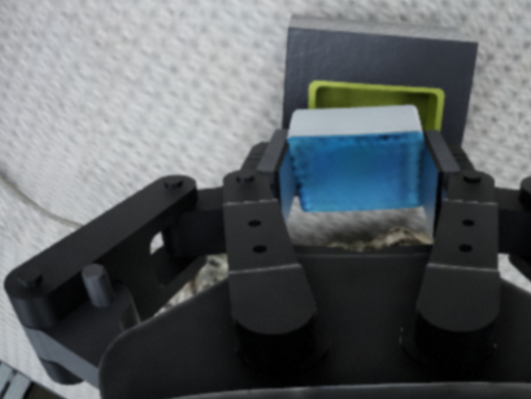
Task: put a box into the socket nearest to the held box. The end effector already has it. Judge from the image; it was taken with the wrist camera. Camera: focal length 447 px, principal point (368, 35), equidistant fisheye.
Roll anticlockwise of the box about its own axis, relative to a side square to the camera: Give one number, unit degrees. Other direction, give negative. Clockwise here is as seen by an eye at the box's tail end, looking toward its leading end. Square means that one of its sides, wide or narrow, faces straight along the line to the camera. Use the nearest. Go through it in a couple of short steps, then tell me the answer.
Across its leading end, its midline runs from (297, 145) to (418, 140)
Square to the camera, that would run from (297, 143) to (418, 141)
So it's rolled about 2° anticlockwise
Final answer: +2
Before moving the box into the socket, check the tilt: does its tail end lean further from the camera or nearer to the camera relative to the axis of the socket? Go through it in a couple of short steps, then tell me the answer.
Leading end at (358, 143)
10 mm back along its center line: (358, 159)
If it were straight, that would be at (361, 155)
The difference has a component of 3.6 px further from the camera
At about 2.54 px/mm, that's 3.6 / 2.54 = 1.4 mm
Its tail end leans asin(1.4 / 10) = 8° that way, so its leading end points nearer to the camera
Final answer: Further
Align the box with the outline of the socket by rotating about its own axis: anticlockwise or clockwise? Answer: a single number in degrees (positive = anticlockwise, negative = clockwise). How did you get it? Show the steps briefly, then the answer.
Across its leading end, its midline runs from (297, 145) to (418, 140)
Matched to the socket, that would run from (297, 137) to (417, 147)
So it's rolled about 9° anticlockwise
Final answer: -9
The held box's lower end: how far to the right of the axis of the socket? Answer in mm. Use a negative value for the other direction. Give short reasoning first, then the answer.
Leading end at (358, 143), socket at (375, 133)
Gap along the axis ≈ 7.4 mm
Pushed straight in, it lands at (355, 135)
Its miss has a component of 19.3 px to the left
Scale that way ≈ 2.6 px/mm
Offset = 19.3 / 2.6 = 7.4 mm
Final answer: -7.4
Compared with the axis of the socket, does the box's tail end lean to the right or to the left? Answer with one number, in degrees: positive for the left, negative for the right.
+8
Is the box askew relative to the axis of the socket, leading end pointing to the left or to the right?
Right
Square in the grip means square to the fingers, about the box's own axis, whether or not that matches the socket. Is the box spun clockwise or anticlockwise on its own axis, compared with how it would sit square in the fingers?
Anticlockwise
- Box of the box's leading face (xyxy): [292, 102, 419, 179]
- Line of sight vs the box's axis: 35°
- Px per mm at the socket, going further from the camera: 2.3
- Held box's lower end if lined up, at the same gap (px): (378, 140)
